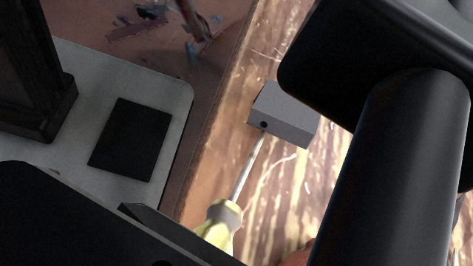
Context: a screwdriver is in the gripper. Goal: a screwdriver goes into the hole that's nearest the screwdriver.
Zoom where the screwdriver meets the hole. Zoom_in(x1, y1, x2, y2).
zoom_in(210, 80, 310, 180)
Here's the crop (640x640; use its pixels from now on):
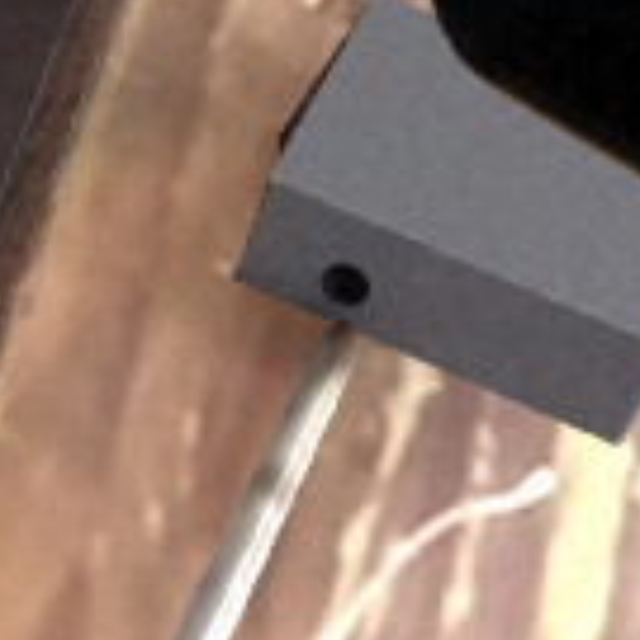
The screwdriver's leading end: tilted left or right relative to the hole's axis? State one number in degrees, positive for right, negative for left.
0
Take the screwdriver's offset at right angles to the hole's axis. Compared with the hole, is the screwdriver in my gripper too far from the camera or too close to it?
It's too far from the camera.
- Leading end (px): [348, 323]
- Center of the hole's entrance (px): [344, 284]
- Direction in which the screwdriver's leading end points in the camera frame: [0.35, -0.61, 0.72]
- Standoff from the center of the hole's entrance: 0.8 mm
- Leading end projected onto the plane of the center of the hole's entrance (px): [351, 318]
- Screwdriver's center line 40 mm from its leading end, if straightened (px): [233, 569]
